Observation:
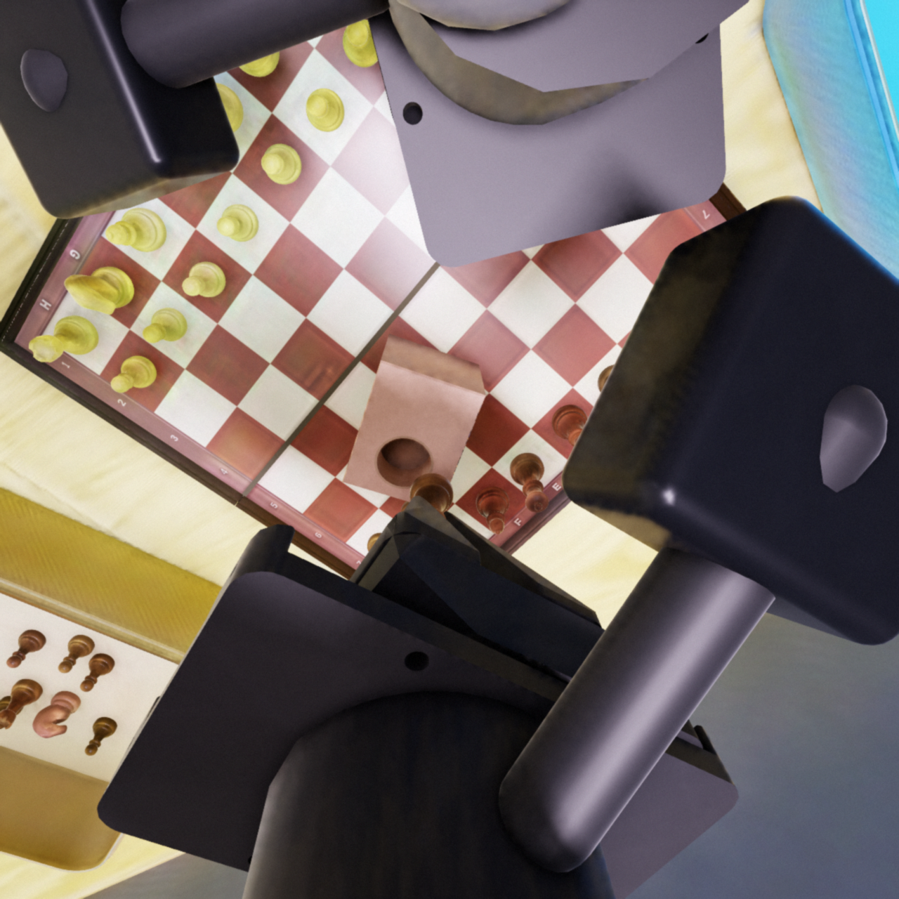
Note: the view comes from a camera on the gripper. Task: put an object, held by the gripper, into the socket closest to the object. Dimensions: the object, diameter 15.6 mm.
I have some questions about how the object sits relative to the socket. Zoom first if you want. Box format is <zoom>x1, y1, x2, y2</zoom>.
<zoom>330, 400, 520, 590</zoom>
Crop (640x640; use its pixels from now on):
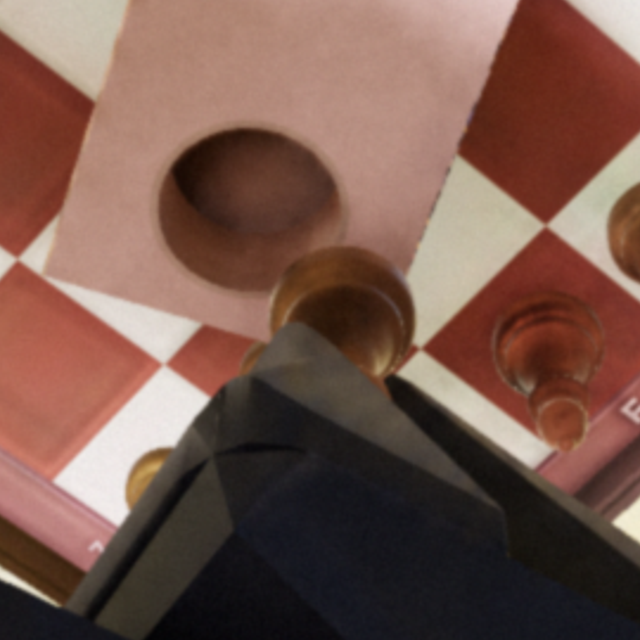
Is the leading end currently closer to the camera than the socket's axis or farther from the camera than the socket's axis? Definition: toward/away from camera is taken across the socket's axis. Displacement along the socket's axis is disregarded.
farther
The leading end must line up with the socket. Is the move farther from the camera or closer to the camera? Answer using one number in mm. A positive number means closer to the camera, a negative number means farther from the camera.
+3.0
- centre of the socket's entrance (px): (249, 211)
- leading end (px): (342, 308)
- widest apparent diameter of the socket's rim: 183 px
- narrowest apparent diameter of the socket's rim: 162 px
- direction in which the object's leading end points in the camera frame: [-0.04, -0.42, 0.91]
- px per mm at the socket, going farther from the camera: 7.9
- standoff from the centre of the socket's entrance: 15.4 mm
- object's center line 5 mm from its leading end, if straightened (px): (341, 331)
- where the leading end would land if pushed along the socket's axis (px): (343, 241)
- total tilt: 1°
